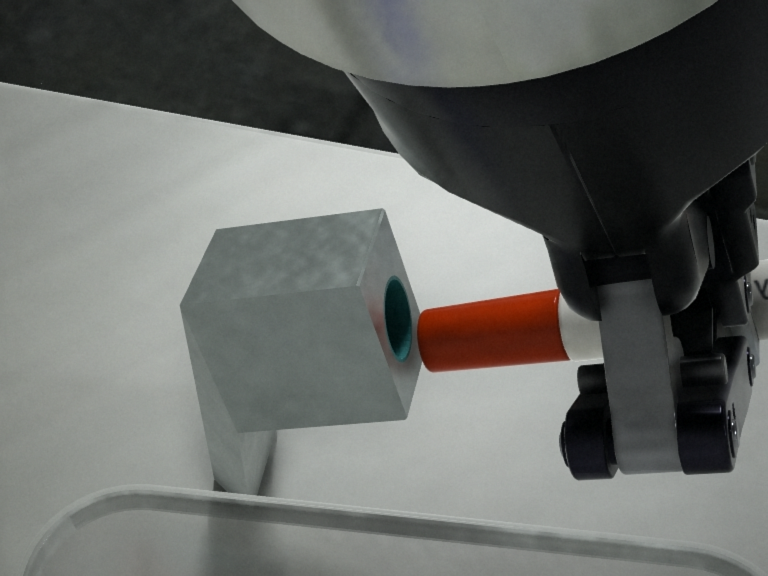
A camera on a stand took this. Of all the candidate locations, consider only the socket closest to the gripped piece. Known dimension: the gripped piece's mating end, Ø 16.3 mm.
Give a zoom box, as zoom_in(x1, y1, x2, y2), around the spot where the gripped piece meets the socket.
zoom_in(330, 200, 620, 490)
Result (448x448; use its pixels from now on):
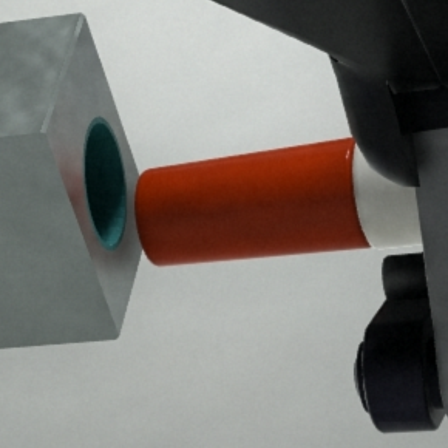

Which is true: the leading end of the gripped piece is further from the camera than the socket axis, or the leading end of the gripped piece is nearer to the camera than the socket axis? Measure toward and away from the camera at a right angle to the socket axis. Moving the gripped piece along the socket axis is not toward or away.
Further

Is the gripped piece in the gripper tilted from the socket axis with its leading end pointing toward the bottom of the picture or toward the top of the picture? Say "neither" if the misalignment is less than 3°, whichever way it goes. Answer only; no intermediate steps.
neither

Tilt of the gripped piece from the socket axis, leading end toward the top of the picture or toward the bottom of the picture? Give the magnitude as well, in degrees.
Down, 1°
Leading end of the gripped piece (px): [150, 218]
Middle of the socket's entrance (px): [105, 183]
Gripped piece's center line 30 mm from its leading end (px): [335, 195]
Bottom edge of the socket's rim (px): [111, 245]
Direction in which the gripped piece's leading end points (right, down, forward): [-0.92, 0.13, 0.36]
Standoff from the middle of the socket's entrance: 3.5 mm
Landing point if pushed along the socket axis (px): [129, 220]
